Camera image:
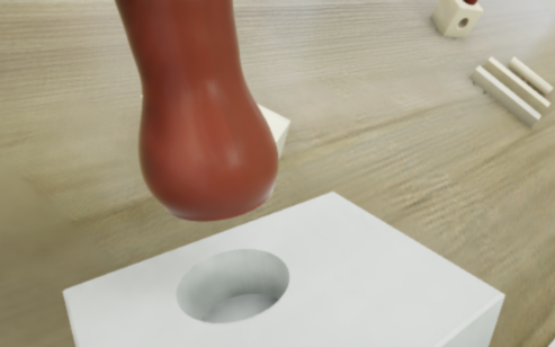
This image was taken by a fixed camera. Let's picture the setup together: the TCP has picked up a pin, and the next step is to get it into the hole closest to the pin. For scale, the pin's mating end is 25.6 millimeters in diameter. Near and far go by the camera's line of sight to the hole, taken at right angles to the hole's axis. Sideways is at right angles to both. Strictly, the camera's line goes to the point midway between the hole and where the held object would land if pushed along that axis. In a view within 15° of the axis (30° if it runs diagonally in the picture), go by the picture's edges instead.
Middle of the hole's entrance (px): [234, 281]
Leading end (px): [221, 195]
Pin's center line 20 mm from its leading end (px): [198, 97]
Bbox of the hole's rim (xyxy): [176, 249, 289, 323]
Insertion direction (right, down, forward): [-0.01, 0.84, 0.54]
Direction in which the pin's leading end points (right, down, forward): [0.02, 0.84, 0.54]
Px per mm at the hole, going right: 4.3
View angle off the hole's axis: 50°
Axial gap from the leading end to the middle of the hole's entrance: 23.7 mm
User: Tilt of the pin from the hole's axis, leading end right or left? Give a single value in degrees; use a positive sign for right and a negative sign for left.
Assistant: +1
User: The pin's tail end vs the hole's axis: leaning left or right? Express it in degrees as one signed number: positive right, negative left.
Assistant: -1
